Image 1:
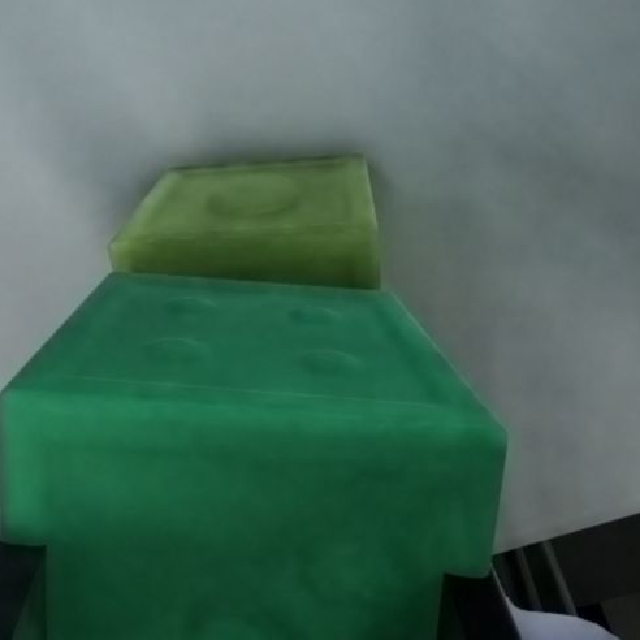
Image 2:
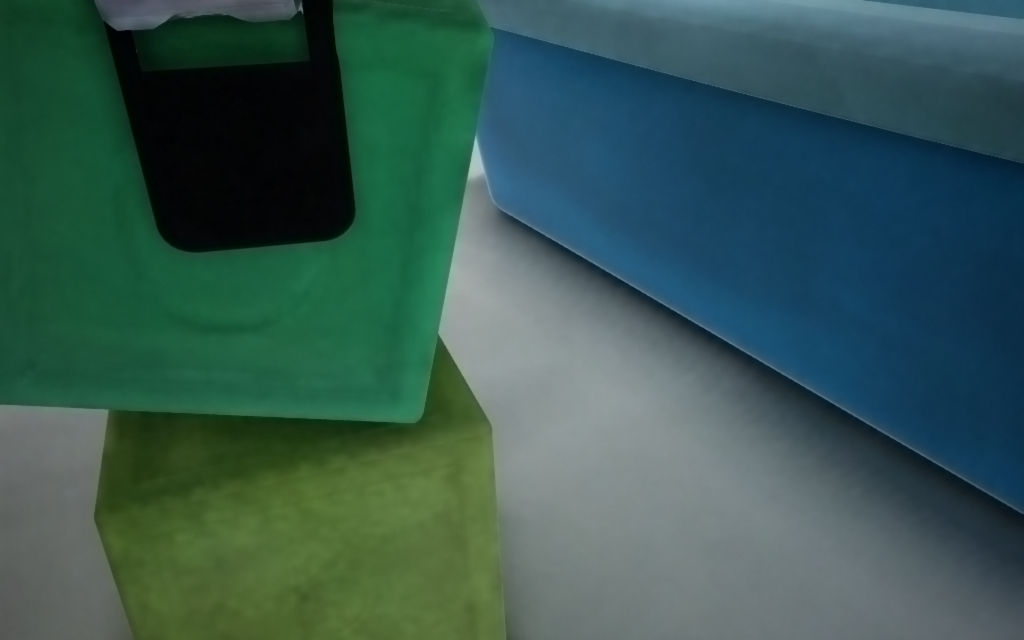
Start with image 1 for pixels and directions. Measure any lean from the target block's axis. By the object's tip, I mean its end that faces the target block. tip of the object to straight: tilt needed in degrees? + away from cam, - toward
-13°
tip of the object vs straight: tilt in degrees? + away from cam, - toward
+13°
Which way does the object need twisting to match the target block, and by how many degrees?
Counterclockwise, 10°
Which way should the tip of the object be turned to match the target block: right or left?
Right
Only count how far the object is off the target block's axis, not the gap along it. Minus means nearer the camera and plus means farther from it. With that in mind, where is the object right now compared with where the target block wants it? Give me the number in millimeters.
+5.1 mm
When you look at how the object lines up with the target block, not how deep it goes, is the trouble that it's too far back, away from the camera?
Yes
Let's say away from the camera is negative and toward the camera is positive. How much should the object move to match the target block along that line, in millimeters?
+5.1 mm
